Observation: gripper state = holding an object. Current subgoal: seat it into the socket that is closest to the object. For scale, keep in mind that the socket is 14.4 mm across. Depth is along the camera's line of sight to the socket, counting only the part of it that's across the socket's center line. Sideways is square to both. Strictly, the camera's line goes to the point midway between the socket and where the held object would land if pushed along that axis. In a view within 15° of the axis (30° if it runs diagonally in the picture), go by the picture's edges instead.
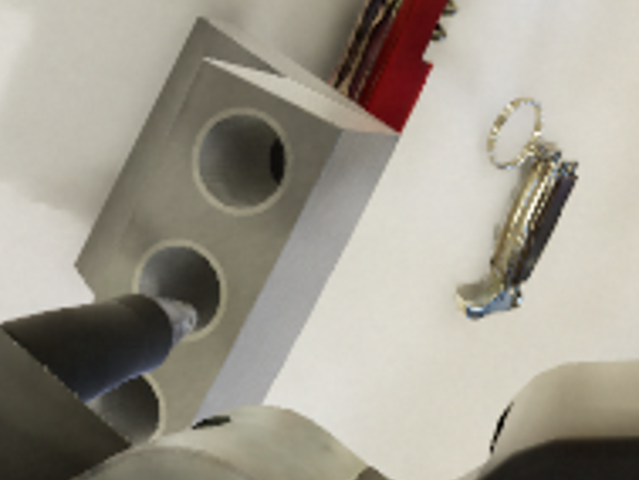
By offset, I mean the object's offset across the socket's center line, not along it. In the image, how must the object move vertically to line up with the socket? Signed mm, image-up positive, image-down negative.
+4.1 mm

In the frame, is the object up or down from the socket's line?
It's down from the line in the frame.

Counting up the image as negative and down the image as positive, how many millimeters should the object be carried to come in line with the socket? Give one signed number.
-4.1 mm

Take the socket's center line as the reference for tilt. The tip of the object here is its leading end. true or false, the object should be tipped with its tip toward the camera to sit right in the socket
true

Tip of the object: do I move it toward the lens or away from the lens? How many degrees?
Toward the lens, 5°
